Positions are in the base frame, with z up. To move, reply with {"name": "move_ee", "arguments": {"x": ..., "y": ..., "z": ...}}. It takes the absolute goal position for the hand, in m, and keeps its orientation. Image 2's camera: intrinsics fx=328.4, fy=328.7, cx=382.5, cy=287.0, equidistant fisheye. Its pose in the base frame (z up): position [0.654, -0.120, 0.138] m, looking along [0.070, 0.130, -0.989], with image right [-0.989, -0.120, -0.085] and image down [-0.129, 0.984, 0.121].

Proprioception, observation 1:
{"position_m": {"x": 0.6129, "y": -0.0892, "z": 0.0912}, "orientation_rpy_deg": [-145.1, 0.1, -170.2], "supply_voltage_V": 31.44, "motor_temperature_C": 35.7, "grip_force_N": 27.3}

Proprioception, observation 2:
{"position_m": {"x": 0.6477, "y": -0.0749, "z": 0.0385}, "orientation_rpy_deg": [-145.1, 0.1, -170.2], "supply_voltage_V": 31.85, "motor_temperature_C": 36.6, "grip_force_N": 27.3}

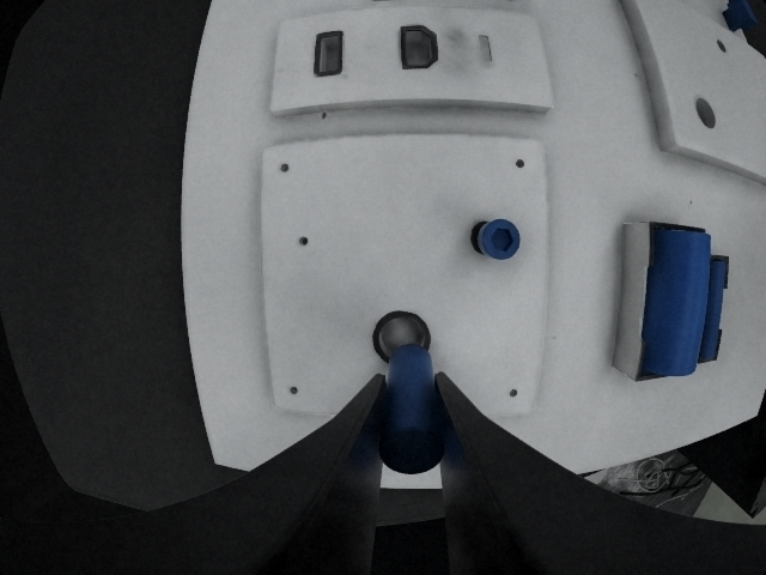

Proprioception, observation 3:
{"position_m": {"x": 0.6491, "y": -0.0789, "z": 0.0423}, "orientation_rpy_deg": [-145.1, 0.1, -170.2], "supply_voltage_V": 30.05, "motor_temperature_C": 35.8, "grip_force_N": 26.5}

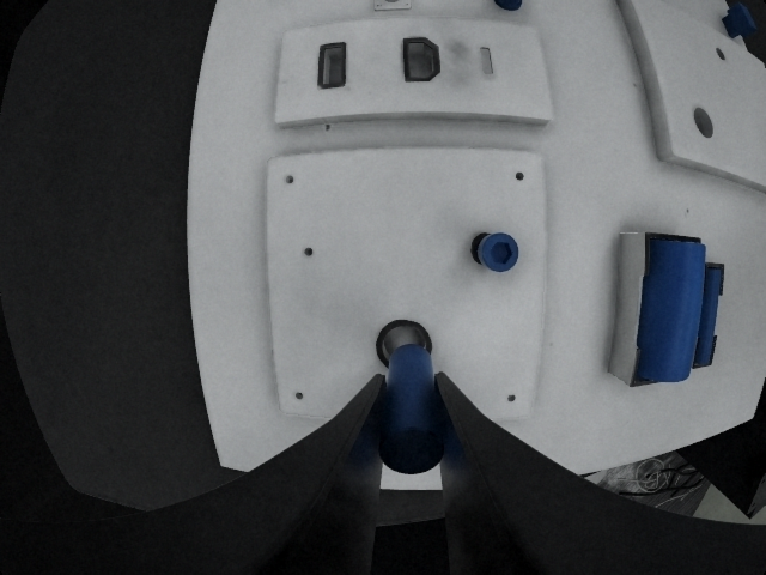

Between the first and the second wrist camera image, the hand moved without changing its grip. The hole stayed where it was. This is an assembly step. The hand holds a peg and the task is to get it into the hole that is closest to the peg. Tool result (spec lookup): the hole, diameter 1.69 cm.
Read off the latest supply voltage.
30.05 V
